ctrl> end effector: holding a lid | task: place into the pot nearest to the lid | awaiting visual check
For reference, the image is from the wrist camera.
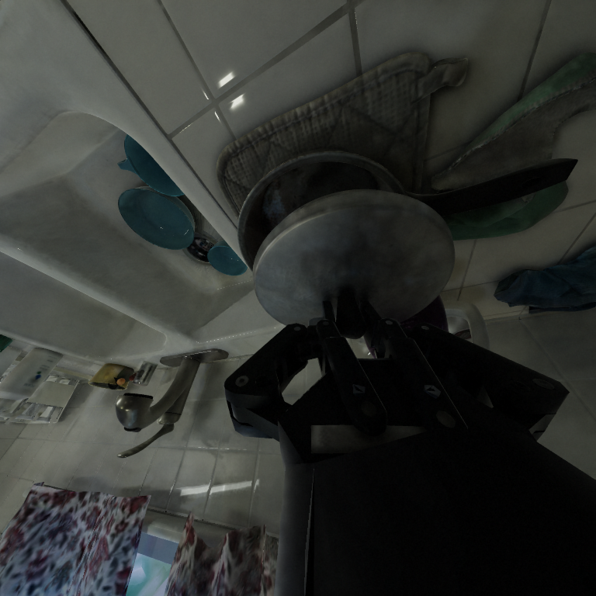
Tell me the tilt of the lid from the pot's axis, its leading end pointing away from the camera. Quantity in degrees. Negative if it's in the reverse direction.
-1

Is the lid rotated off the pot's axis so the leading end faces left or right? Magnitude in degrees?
1° left

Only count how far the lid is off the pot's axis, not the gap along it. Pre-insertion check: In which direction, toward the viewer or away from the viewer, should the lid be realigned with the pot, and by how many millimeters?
Toward the viewer, 6 mm

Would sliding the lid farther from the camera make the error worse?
Yes
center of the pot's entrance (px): (322, 249)
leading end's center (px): (343, 274)
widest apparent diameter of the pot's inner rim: 165 px
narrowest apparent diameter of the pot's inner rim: 134 px
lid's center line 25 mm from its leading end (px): (346, 296)
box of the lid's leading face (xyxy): [261, 189, 436, 318]
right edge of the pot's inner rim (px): (406, 238)
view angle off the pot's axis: 38°
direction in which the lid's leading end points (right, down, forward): [0.02, -0.79, 0.61]
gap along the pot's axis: 31 mm
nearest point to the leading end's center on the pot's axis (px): (323, 271)
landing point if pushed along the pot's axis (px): (339, 252)
